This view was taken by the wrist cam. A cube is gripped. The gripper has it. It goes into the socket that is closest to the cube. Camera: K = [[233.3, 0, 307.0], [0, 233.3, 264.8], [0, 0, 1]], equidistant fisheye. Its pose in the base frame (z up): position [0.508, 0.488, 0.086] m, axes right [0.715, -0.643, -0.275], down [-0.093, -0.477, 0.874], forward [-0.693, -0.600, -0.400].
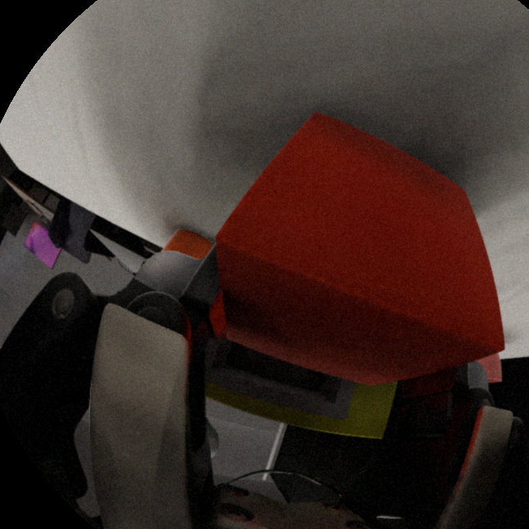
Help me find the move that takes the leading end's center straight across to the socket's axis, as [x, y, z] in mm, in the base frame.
[-4.1, 5.2, 11.8]

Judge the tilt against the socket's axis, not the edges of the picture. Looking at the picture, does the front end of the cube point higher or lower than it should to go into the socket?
lower

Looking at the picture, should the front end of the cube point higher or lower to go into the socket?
higher

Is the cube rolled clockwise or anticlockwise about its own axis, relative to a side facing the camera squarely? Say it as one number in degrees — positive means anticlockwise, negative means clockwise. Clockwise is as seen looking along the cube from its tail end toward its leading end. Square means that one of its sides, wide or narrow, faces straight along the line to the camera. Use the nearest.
22.5

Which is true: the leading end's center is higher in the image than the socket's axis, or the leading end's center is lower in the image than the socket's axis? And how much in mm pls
higher, 9.5 mm

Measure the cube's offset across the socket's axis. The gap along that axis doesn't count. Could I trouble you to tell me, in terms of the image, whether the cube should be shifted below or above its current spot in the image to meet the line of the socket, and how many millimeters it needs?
Below, 9.5 mm

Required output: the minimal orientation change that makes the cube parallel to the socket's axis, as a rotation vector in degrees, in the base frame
[7, -9, 4]

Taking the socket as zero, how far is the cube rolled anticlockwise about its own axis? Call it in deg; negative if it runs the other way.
-2.0

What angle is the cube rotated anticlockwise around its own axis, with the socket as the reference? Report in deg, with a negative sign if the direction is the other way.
-2.0

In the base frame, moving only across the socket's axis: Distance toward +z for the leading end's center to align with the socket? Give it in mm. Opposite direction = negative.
11.8

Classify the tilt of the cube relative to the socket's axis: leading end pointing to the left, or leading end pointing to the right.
left

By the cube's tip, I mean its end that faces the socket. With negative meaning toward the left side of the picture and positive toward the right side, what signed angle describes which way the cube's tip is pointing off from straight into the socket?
-7.2°
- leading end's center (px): [321, 300]
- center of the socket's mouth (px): [291, 329]
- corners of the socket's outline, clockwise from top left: [253, 255], [362, 290], [335, 403], [211, 366]
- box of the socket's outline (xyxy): [211, 255, 362, 403]
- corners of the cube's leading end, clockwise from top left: [278, 226], [385, 271], [371, 385], [226, 338]
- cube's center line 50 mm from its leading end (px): [395, 209]
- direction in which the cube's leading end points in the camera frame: [-0.28, 0.51, 0.81]

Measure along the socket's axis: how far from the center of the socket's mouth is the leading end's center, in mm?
Can't tell exactly when looking along the axis: probably 9 to 20 mm. A side view would settle it.
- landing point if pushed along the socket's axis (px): [313, 308]
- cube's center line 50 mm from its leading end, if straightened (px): [377, 238]
